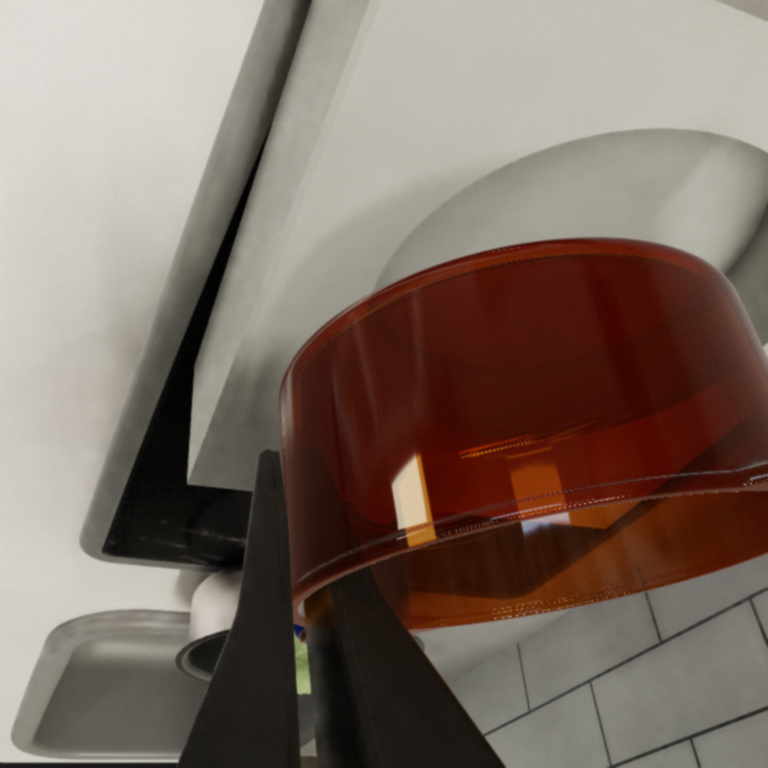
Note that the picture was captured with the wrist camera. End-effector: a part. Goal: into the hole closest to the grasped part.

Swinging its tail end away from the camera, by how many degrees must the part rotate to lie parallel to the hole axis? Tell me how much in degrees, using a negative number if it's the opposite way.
-12

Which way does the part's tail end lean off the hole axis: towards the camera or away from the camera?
Away

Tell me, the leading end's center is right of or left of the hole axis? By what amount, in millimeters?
16.7 mm left
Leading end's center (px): [500, 363]
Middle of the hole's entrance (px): [585, 318]
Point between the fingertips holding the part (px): [290, 471]
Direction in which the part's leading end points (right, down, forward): [-0.15, -0.89, 0.42]
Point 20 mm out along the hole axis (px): [613, 405]
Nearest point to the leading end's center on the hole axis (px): [596, 353]
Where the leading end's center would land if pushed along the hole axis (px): [492, 328]
